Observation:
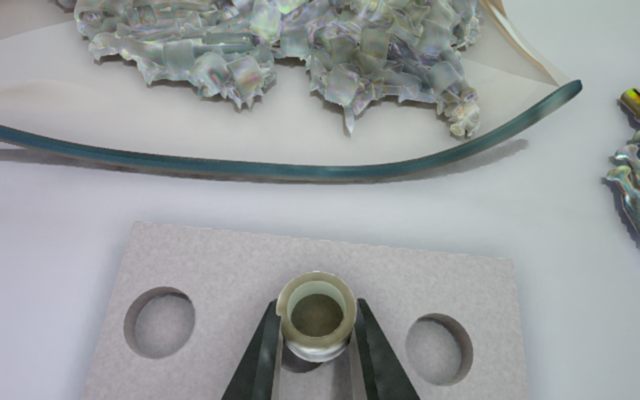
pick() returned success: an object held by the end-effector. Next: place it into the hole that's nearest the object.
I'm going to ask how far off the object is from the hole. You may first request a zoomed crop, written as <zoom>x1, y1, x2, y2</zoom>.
<zoom>200, 210, 390, 400</zoom>
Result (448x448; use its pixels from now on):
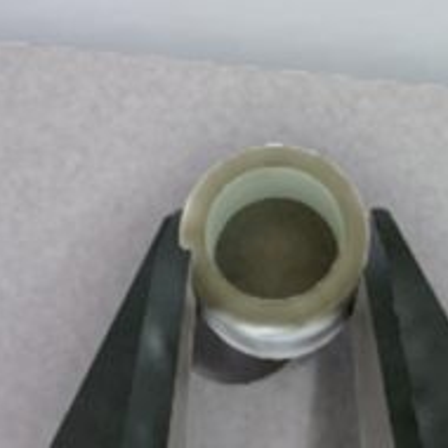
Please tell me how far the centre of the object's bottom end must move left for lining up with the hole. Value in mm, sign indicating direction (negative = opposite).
+3.5
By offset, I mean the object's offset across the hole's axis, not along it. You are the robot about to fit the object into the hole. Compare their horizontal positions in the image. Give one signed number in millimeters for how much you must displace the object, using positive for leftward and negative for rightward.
+3.5 mm
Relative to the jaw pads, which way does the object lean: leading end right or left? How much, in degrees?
2.8° right
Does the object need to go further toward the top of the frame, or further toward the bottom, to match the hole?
Further toward the bottom
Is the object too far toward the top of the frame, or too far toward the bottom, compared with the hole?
Too far toward the top
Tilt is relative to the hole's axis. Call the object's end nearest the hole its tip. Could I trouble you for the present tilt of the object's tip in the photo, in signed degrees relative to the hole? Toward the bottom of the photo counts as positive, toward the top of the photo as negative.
+11.3°
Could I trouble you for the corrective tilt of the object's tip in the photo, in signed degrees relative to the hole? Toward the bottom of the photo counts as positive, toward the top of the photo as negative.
-11.3°
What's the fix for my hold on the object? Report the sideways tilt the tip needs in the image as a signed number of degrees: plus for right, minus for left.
-4.6°
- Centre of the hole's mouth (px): (237, 294)
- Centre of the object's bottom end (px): (278, 276)
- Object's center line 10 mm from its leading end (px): (274, 238)
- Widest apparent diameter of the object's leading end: 165 px
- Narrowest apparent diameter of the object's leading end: 162 px
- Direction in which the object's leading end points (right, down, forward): [0.02, 0.57, 0.82]
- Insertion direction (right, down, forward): [-0.06, 0.40, 0.91]
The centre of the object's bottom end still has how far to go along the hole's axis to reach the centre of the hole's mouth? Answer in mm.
Hard to tell when looking along the axis: probably 0 to 10 mm. A look from the side would settle it.
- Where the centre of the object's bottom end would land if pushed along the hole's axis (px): (274, 284)
